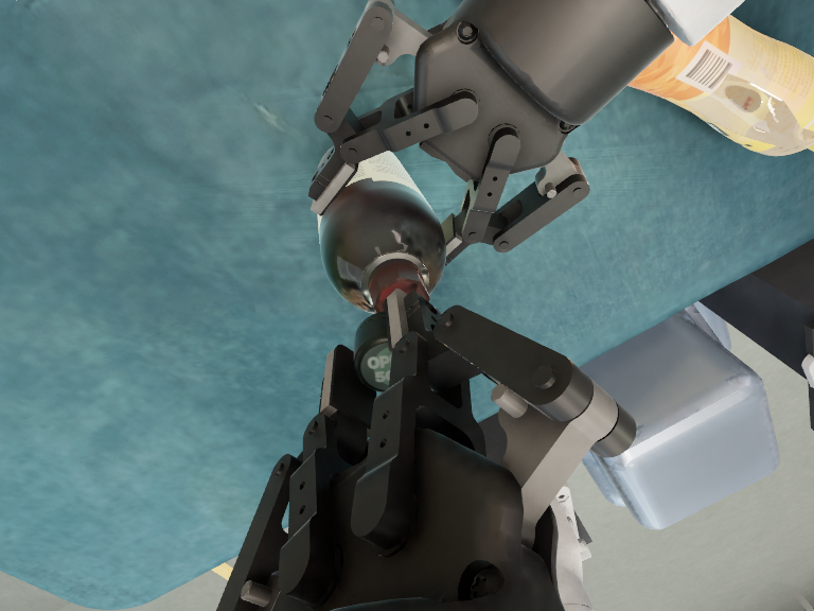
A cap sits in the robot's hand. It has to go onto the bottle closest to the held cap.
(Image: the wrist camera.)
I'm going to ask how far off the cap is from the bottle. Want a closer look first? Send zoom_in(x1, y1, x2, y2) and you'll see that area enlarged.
zoom_in(280, 250, 470, 440)
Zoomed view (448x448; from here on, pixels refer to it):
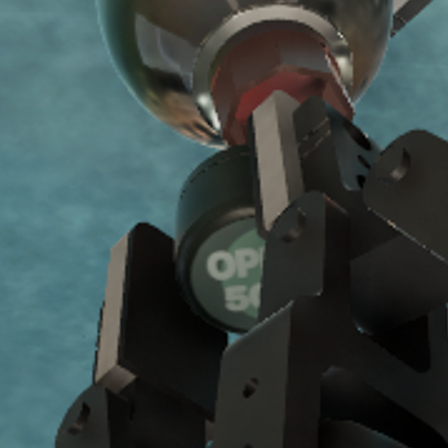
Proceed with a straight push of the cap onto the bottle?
No. Swing the cap's back end 6 deg right, pivoting on its leading end. Move the cap 9.9 mm right and 11.0 mm to the near side. Then slide it straight on.
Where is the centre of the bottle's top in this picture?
(288, 124)
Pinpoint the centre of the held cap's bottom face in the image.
(257, 211)
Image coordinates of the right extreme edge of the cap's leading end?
(337, 191)
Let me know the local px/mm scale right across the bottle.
5.5
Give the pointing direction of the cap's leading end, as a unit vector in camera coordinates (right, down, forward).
[-0.08, -0.51, 0.86]
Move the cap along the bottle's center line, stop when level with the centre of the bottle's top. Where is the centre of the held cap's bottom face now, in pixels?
(251, 187)
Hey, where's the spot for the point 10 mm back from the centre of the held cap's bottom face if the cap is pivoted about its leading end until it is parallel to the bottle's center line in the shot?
(266, 243)
